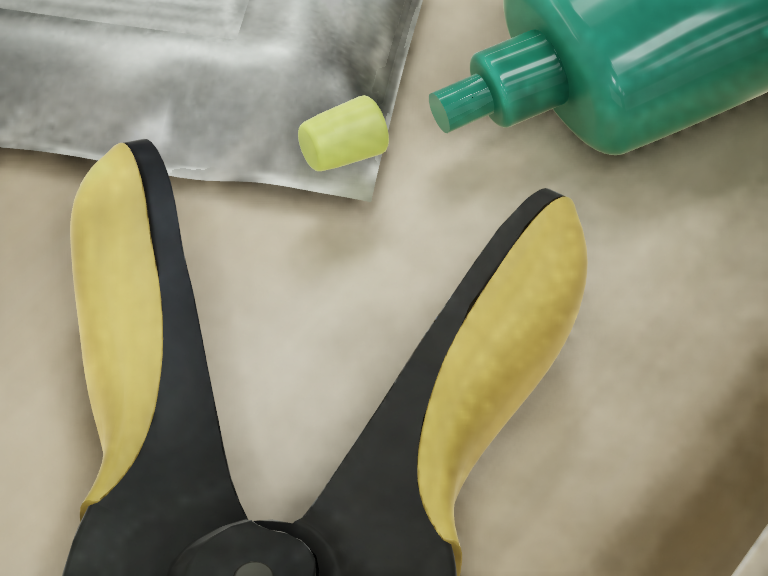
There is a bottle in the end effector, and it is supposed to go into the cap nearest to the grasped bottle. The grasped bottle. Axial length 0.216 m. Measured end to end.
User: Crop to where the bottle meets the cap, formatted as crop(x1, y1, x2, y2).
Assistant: crop(280, 10, 540, 270)
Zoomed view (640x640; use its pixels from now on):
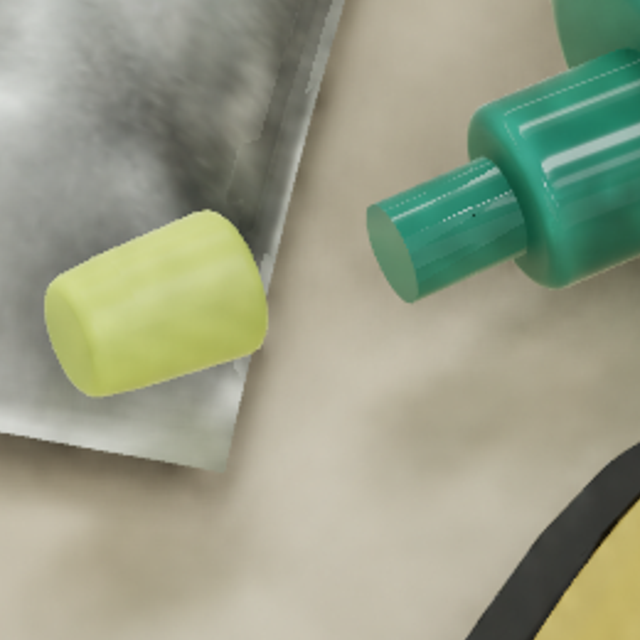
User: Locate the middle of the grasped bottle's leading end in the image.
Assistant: [391, 254]
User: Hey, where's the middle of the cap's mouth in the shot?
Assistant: [235, 279]
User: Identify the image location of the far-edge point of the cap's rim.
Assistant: [215, 286]
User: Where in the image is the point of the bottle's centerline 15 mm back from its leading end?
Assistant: [553, 183]
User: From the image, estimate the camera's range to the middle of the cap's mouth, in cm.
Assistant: 38.8 cm
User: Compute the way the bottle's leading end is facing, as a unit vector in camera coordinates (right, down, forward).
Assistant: [-0.88, 0.40, -0.24]
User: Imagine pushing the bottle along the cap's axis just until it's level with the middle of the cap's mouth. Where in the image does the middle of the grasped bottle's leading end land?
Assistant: [231, 312]
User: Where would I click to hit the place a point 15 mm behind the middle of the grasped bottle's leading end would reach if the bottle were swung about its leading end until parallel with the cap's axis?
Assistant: [551, 195]
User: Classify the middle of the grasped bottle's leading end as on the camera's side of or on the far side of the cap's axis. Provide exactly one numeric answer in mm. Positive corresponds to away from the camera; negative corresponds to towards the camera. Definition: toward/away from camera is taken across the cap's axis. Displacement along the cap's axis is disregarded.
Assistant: +3.4
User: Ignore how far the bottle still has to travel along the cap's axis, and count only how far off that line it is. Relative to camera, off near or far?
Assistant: Far
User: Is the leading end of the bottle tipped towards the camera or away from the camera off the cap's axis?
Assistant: away
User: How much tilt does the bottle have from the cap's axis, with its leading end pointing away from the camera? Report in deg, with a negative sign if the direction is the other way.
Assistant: +5.2
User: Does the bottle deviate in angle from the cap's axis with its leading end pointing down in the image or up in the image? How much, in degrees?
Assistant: down, 3.2 degrees
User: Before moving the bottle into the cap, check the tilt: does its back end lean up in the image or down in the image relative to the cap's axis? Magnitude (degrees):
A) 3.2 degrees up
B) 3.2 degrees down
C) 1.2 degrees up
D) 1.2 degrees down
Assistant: A
